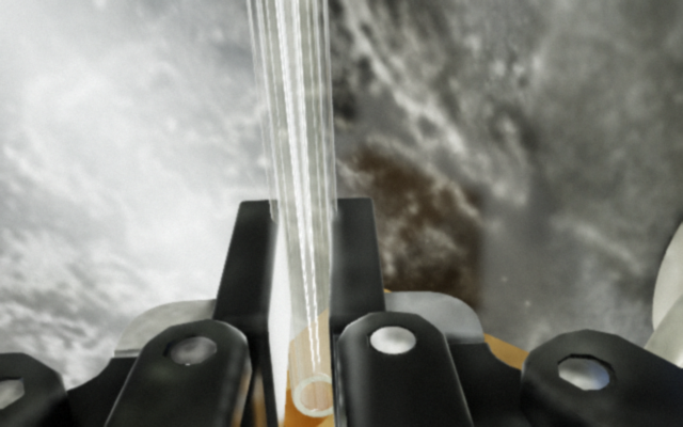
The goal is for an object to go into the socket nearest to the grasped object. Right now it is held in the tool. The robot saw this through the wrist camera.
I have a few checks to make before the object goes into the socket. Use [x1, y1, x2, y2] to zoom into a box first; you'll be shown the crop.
[200, 197, 430, 427]
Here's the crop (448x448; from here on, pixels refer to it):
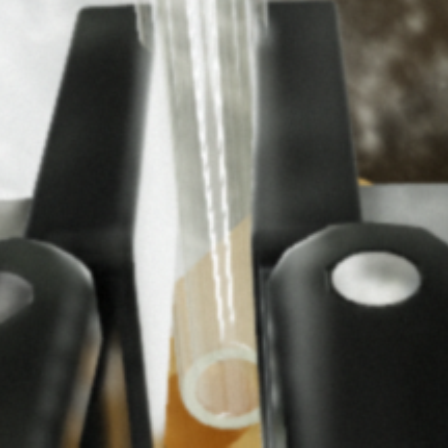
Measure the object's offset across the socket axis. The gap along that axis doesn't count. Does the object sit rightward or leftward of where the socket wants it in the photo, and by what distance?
Rightward, 3.2 mm
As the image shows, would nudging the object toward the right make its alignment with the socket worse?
Yes
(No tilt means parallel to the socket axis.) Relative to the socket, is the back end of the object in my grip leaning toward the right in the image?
Yes
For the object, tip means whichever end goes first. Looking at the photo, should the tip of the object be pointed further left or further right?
It should be pointed further right.
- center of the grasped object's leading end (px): (232, 388)
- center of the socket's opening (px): (203, 407)
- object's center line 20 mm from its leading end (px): (220, 242)
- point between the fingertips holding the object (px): (213, 107)
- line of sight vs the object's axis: 40°
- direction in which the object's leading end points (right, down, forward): [0.03, 0.82, 0.57]
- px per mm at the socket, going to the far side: 7.9
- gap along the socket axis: 2.2 mm
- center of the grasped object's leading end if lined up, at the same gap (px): (199, 392)
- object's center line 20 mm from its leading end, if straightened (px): (202, 244)
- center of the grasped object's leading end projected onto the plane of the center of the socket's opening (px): (235, 402)
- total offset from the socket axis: 3.3 mm
